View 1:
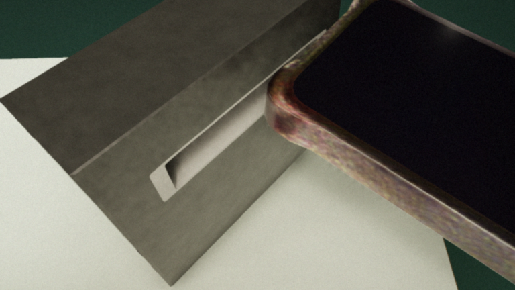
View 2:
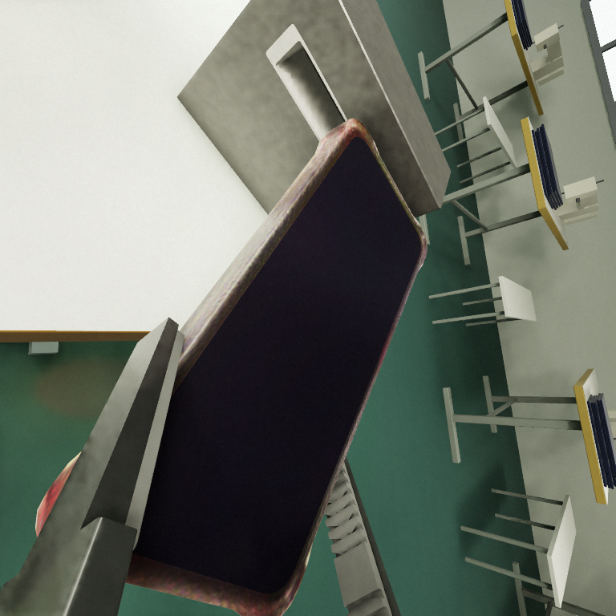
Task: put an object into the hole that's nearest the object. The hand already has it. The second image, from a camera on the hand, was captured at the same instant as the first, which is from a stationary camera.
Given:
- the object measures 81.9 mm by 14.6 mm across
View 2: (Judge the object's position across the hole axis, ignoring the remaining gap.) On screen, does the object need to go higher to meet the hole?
Yes

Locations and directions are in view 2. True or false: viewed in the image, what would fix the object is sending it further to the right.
False

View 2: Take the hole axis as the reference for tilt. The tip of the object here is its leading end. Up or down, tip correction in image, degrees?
Down 8°

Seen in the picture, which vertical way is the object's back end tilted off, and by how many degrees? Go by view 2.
Down, 8°

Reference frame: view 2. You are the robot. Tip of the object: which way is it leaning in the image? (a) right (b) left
a
